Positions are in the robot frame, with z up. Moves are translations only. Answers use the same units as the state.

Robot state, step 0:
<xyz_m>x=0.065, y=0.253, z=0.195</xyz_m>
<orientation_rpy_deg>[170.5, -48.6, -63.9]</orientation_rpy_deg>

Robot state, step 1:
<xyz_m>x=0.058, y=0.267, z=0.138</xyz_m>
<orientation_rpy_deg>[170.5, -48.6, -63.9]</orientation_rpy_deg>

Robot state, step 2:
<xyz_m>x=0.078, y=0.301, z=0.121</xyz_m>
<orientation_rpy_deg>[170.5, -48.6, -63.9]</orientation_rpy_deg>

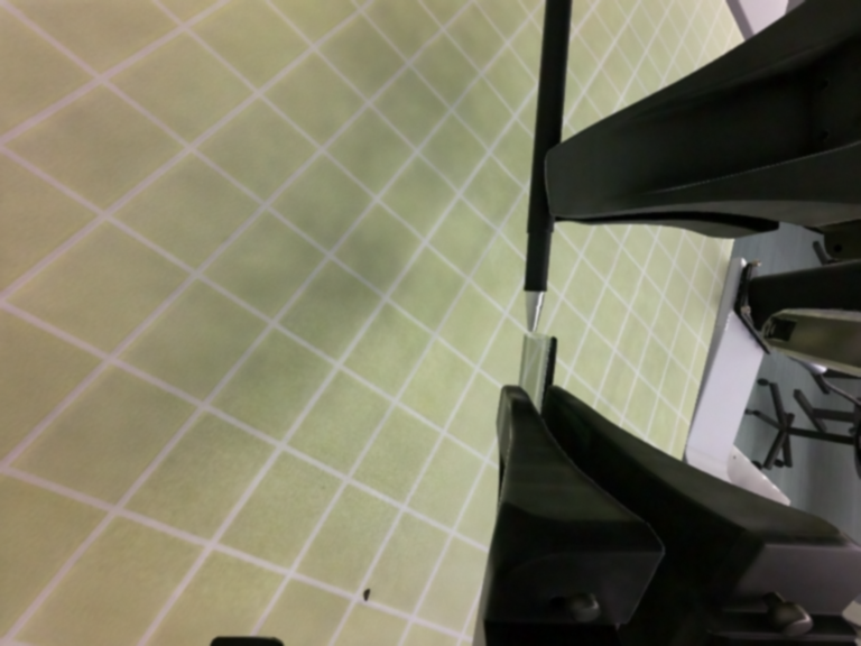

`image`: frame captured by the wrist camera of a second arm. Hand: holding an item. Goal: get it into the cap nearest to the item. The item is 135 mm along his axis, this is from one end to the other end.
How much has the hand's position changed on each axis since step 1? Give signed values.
x=0.020, y=0.034, z=-0.017
